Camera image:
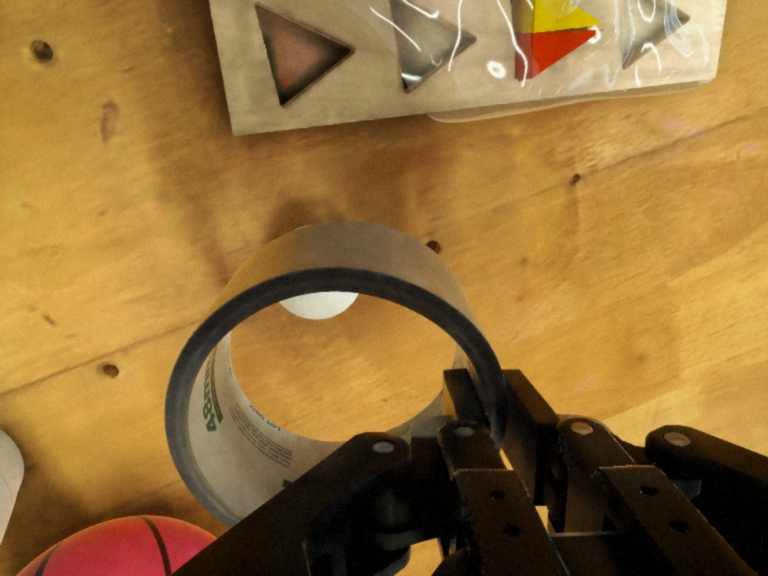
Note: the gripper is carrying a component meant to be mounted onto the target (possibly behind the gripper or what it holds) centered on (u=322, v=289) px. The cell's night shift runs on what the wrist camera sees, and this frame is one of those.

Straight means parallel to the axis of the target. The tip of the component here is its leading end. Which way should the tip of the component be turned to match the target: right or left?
Left
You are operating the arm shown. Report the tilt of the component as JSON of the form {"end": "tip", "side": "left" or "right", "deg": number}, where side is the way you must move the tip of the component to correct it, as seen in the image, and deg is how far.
{"end": "tip", "side": "left", "deg": 11.0}
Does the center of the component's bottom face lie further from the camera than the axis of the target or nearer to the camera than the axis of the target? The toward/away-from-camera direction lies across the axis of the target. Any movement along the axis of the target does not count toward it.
Further
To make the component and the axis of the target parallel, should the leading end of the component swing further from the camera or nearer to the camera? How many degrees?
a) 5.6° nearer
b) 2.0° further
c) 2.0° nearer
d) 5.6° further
a
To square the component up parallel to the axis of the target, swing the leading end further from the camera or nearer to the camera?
Nearer
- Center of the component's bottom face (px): (341, 346)
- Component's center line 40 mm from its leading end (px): (335, 409)
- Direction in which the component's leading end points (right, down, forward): [-0.02, -0.34, 0.94]
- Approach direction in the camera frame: [-0.23, -0.37, 0.90]
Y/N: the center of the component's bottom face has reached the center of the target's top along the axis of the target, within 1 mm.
No
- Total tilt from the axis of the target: 12.4°
